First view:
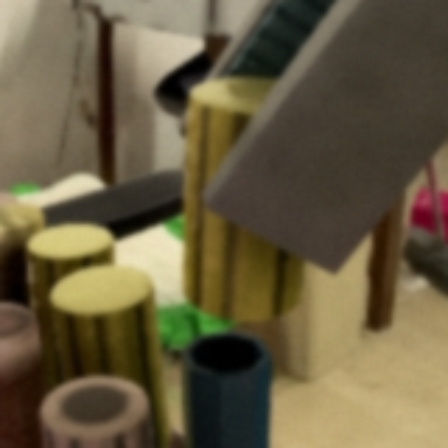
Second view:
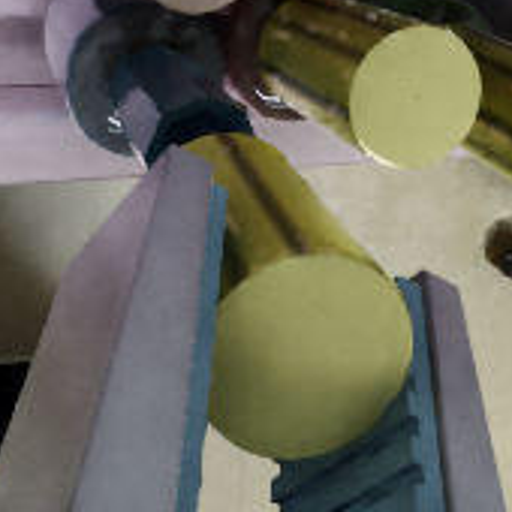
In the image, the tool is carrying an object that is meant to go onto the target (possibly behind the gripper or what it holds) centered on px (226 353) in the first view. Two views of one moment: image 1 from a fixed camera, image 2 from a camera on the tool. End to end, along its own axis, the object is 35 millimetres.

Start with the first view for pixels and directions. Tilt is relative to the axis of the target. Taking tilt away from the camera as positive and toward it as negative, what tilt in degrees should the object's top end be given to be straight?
+4°
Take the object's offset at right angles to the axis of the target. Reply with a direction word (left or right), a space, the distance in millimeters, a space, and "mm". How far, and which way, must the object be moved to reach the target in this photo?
left 2.9 mm
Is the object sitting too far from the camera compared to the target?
Yes
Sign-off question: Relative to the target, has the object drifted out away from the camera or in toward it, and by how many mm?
Out away from the camera, 1.9 mm
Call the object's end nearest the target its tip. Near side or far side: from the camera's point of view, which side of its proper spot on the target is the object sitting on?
Far side
